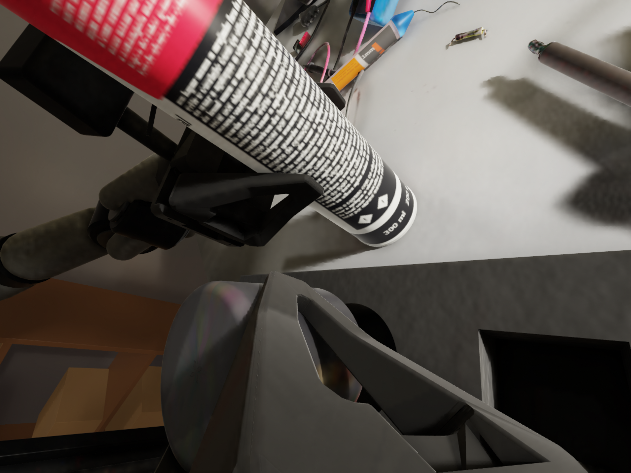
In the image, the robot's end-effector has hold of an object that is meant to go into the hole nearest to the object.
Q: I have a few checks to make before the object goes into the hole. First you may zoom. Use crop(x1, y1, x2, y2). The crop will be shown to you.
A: crop(120, 143, 450, 473)
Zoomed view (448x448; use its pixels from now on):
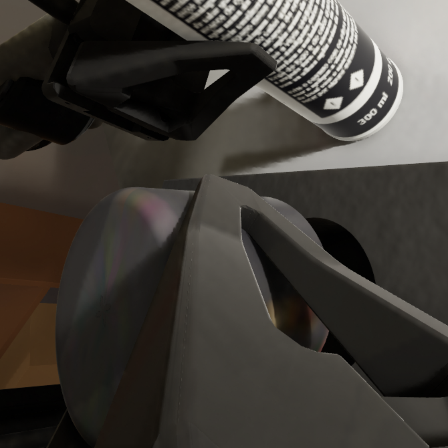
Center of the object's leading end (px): (257, 283)
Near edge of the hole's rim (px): (377, 300)
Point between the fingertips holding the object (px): (176, 260)
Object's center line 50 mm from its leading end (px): (105, 310)
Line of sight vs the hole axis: 35°
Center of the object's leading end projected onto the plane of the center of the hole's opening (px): (314, 290)
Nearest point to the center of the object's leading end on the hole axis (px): (251, 284)
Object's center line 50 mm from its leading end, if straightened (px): (109, 263)
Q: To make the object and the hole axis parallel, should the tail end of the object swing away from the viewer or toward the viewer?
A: Away
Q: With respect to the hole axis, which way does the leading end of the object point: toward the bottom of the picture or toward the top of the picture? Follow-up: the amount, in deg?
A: Up, 11°
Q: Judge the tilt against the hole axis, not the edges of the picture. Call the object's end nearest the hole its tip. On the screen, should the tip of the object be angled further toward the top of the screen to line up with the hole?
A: No
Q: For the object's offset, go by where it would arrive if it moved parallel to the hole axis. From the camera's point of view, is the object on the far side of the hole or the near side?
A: The near side
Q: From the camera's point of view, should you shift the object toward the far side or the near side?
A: The far side
